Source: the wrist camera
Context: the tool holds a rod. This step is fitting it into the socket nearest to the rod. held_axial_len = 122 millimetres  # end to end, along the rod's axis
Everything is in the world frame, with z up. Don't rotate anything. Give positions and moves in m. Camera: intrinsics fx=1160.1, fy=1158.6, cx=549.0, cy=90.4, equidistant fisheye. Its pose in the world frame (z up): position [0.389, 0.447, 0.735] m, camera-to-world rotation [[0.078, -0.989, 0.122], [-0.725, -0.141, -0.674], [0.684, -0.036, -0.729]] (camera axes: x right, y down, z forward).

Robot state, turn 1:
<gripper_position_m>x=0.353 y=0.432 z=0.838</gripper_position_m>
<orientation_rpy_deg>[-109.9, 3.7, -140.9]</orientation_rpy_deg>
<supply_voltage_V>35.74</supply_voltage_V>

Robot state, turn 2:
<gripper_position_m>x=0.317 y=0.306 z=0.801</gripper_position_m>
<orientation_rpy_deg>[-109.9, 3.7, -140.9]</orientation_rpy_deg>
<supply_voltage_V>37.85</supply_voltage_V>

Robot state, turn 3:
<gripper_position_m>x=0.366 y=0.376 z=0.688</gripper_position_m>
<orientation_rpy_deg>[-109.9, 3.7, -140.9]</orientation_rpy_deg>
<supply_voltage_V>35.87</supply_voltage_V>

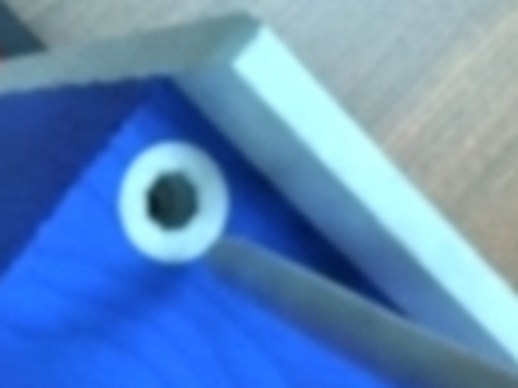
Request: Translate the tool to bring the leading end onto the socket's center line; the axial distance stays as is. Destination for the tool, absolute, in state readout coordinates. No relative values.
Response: x=0.373 y=0.381 z=0.688
